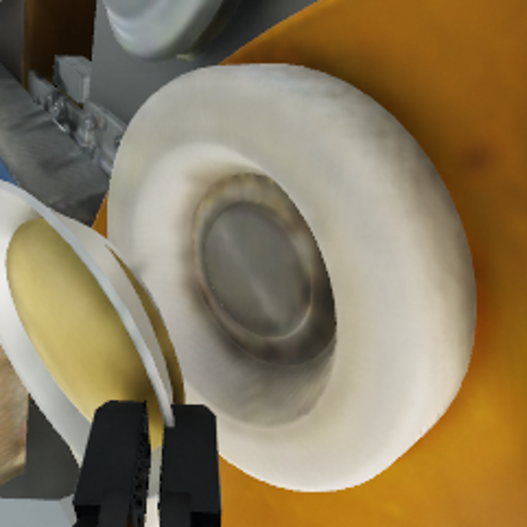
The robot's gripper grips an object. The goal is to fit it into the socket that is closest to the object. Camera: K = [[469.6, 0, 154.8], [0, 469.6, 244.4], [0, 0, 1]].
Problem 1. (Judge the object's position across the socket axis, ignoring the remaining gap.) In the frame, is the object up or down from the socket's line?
It's up from the line in the frame.
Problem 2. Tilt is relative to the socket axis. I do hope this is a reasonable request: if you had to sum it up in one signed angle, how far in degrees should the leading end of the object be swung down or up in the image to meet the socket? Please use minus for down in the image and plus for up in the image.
-12°
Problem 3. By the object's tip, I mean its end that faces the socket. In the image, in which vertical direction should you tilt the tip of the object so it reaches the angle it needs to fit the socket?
Down
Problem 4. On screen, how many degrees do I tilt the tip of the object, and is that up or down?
12°, down
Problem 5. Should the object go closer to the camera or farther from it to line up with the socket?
Closer
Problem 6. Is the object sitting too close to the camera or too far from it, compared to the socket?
Too far
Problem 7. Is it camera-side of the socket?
No.
